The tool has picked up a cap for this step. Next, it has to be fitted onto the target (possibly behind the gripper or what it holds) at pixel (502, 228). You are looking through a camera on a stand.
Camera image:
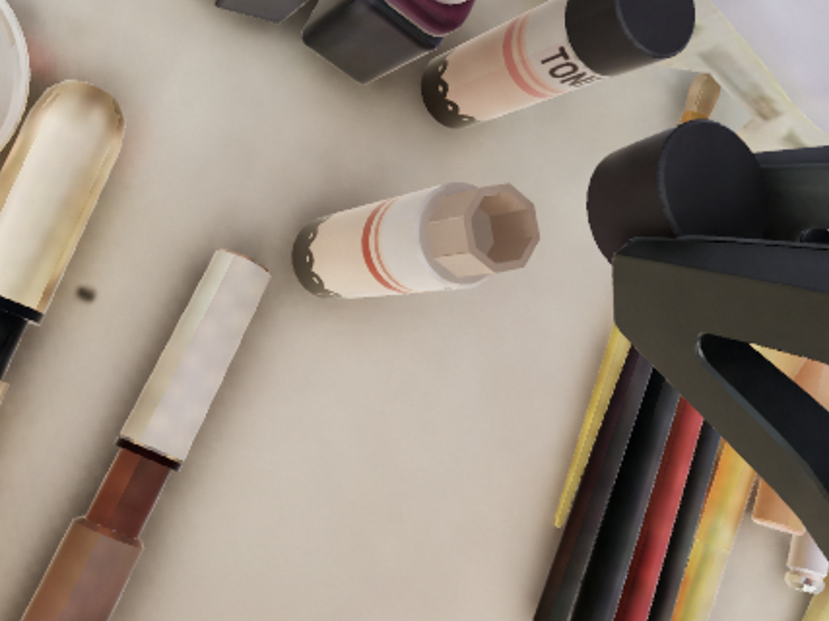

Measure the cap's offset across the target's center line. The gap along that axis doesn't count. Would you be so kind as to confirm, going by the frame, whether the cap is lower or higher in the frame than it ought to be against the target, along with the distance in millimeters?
Lower, 2 mm
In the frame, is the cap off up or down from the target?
down
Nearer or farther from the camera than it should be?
farther
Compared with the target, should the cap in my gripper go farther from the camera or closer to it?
It should go closer to the camera.
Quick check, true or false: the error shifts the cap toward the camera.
False
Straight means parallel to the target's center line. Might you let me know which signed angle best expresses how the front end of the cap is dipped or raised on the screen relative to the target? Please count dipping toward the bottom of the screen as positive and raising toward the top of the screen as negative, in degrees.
+6°
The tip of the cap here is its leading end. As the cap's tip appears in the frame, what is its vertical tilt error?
Tip tilted down
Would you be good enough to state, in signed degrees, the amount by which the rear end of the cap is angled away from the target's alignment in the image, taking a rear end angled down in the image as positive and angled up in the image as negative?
-6°
